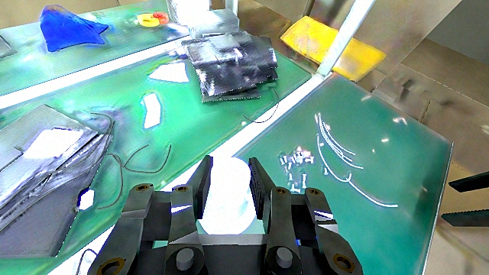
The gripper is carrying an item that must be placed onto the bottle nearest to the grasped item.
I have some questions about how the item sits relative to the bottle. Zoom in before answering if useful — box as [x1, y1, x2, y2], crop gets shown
[190, 130, 290, 230]
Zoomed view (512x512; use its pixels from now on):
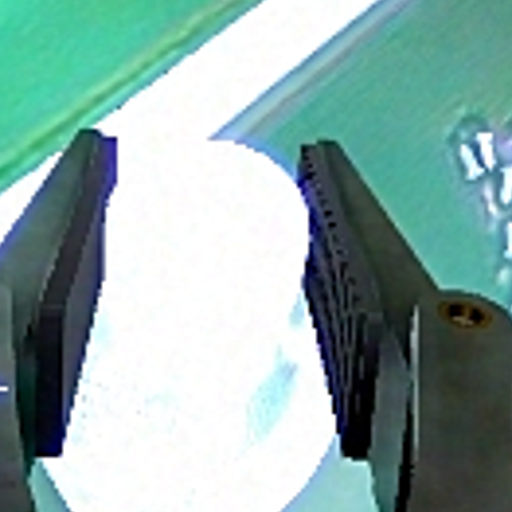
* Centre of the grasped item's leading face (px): (204, 267)
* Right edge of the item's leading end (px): (300, 270)
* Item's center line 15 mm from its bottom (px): (208, 222)
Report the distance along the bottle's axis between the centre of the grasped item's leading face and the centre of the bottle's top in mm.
Unclear when looking along the axis: roughly 22 to 41 mm. A side view would help.
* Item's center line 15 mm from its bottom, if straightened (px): (207, 241)
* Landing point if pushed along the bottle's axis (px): (198, 302)
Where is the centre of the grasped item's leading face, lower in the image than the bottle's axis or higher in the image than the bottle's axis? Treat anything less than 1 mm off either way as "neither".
neither
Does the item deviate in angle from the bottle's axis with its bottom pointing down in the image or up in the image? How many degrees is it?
Down, 13°
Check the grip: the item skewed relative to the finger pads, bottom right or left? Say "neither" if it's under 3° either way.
neither
